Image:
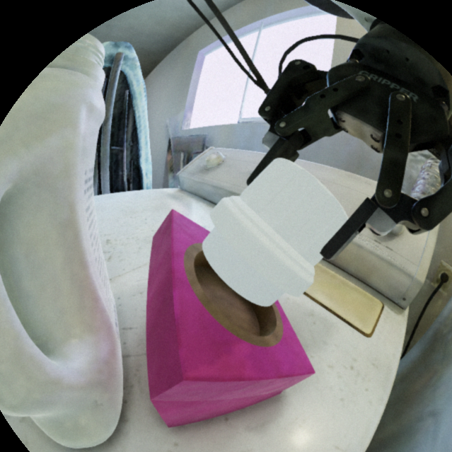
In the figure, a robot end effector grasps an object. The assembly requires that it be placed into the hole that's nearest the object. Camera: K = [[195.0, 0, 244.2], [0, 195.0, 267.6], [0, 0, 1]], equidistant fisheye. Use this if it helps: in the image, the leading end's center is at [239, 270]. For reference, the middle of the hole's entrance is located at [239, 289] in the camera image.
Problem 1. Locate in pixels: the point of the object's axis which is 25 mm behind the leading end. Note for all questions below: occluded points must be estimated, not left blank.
[267, 241]
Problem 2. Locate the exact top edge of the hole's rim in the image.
[202, 250]
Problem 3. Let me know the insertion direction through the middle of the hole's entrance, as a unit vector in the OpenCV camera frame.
[-0.68, 0.66, 0.33]
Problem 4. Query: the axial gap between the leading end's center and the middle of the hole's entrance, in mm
2 mm
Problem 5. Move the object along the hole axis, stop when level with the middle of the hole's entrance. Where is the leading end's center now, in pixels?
[237, 272]
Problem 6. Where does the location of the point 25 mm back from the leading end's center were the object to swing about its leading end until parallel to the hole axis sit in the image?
[268, 242]
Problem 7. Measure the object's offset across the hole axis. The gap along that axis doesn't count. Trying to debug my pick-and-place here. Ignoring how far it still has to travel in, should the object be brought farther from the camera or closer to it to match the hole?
Closer
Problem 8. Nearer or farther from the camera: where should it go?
nearer
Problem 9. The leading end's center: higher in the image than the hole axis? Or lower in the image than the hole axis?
Higher
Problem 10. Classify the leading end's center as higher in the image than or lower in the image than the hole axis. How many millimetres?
Higher, 8 mm
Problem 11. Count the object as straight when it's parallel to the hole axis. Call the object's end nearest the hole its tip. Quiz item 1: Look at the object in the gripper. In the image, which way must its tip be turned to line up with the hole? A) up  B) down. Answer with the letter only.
A
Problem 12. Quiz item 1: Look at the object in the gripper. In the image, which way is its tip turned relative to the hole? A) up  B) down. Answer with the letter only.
B
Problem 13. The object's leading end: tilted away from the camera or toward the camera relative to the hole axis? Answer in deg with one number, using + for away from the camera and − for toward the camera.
-2
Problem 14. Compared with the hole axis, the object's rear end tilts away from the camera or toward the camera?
Away
